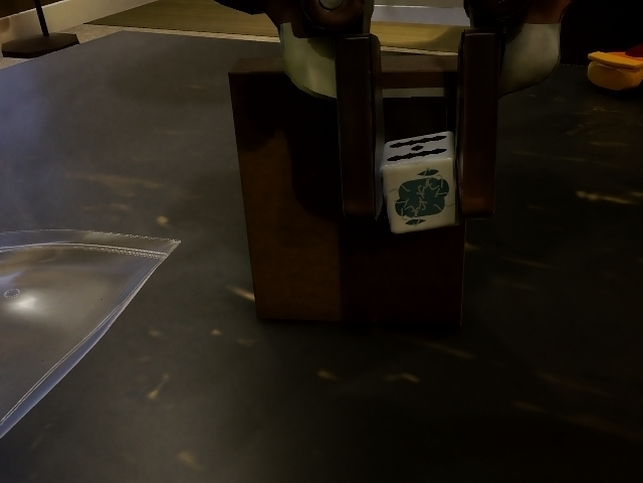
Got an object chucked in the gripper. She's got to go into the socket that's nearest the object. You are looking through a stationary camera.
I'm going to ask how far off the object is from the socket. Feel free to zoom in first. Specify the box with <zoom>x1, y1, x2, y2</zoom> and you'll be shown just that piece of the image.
<zoom>340, 50, 520, 230</zoom>
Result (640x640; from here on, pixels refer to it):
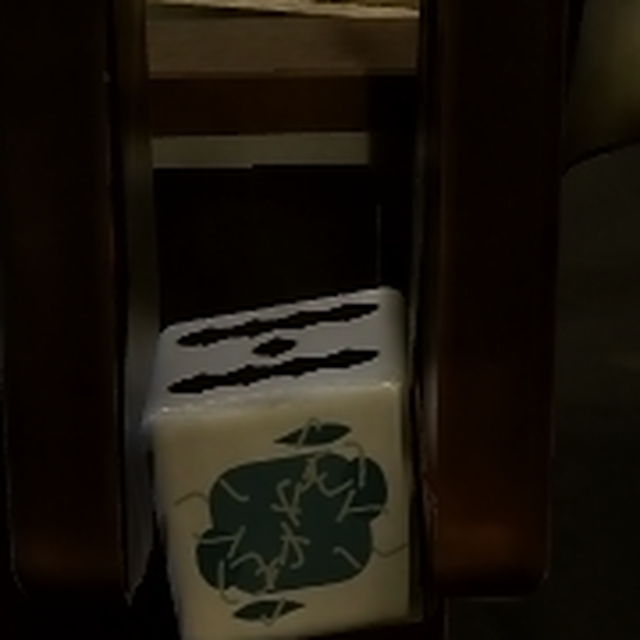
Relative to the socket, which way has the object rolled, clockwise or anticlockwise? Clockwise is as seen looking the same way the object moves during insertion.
Anticlockwise
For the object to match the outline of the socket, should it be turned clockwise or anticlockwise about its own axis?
Clockwise
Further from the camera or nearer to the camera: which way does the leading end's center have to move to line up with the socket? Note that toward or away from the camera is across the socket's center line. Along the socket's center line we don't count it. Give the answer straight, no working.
Nearer
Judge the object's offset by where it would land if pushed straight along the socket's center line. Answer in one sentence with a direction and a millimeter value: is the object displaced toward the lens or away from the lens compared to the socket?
It is displaced 4 mm away from the lens.
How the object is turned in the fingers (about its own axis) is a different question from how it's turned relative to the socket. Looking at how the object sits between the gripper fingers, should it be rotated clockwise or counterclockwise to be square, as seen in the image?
Clockwise
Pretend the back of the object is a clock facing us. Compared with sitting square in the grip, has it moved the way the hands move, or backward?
It has moved backward, 8°.
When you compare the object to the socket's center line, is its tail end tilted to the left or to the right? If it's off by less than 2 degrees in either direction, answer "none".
none
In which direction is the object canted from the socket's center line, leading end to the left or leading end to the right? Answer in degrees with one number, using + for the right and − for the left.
0
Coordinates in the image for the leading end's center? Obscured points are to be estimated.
[297, 417]
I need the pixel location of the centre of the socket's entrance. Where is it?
[242, 298]
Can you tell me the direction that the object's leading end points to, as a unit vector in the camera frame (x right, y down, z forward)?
[0.14, -0.48, 0.86]
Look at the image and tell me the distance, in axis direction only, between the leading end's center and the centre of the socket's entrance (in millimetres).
10
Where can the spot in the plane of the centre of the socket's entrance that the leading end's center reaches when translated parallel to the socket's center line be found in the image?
[300, 358]
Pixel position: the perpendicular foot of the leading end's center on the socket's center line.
[236, 355]
